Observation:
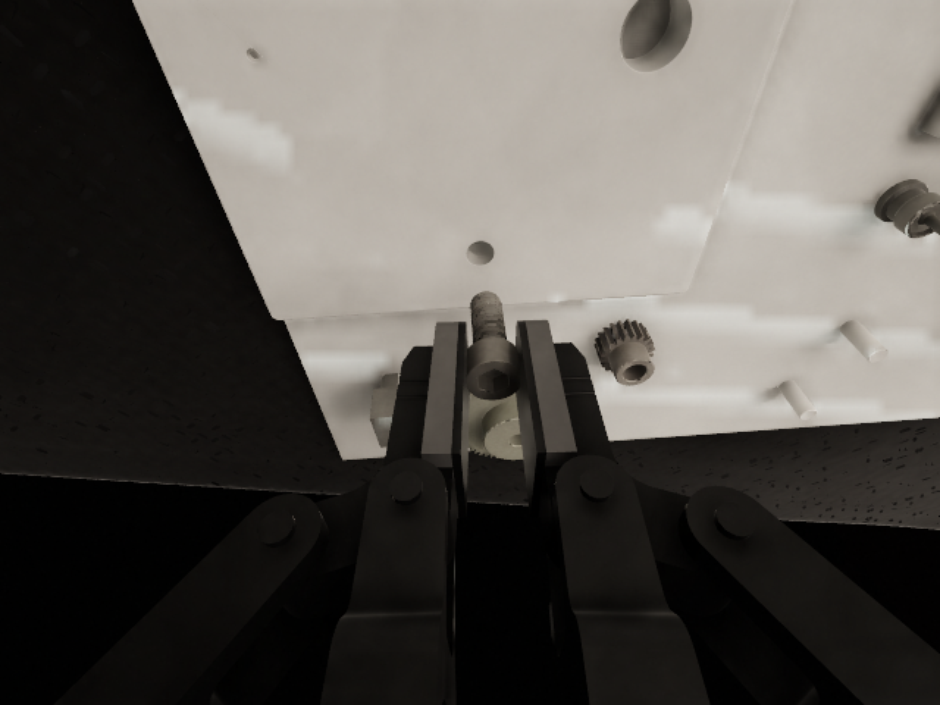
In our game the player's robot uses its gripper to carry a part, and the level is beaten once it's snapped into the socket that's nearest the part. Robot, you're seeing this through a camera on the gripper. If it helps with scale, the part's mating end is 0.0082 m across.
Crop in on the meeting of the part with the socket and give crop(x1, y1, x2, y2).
crop(350, 130, 640, 420)
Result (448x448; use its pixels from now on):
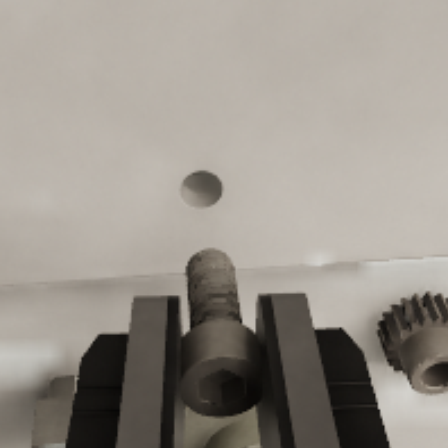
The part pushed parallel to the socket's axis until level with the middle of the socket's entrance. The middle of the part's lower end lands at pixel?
x=196, y=163
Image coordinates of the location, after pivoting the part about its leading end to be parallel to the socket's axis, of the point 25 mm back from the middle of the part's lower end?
x=224, y=375
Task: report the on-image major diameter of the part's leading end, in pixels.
48 px
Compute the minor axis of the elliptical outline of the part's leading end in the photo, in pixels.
38 px
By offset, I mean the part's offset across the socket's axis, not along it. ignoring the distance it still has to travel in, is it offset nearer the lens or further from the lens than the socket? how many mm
nearer the lens, 7 mm
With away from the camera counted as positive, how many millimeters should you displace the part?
7 mm
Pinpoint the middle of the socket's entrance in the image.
x=201, y=190
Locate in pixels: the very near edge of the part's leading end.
x=207, y=248
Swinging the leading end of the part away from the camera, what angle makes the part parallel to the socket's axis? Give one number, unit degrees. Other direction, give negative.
-1
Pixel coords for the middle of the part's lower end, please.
x=210, y=268
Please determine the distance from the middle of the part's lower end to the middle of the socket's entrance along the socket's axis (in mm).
34 mm
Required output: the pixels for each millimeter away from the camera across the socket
4.1
